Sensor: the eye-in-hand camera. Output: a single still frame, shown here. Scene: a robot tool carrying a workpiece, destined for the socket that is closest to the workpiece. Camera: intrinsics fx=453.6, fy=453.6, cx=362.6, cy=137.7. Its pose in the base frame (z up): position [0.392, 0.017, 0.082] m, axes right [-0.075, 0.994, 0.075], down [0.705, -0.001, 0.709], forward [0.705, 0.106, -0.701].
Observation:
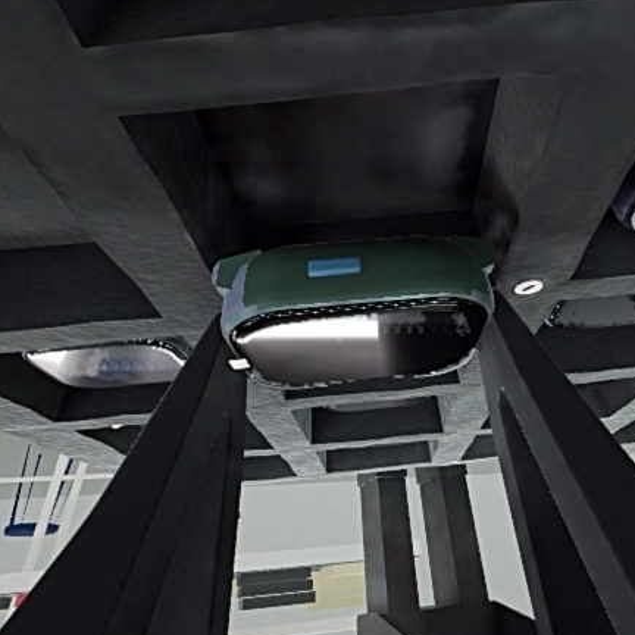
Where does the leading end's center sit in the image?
(356, 276)

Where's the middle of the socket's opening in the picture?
(357, 221)

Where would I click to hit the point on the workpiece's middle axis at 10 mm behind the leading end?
(360, 328)

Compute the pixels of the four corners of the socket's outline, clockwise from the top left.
(111, 110), (570, 69), (497, 285), (232, 311)

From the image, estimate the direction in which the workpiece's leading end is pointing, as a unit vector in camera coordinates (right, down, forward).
[-0.08, -0.72, 0.69]

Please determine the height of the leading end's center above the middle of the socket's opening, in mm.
1.8

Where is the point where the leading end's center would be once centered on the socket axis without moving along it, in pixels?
(358, 230)

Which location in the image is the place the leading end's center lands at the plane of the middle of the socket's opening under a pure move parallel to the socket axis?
(355, 268)

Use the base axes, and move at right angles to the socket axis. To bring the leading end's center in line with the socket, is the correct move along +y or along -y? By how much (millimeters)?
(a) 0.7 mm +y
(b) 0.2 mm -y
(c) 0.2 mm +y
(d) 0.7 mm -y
d

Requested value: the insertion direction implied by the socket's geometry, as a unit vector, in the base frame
[0.00, 0.00, -1.00]

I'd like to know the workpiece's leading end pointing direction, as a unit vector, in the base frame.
[-0.01, -0.01, -1.00]

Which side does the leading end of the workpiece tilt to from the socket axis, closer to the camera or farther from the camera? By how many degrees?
1° closer

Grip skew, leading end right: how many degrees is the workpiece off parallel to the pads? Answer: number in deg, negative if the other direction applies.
-1

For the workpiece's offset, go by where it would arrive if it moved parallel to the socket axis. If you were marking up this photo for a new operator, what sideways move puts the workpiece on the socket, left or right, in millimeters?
Right, 1.0 mm

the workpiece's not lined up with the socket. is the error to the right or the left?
to the left

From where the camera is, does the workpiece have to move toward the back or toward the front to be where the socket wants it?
front

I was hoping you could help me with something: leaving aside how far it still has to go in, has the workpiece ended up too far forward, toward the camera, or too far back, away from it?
back

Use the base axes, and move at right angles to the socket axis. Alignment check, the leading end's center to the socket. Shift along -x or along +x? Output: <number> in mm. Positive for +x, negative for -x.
-16.0
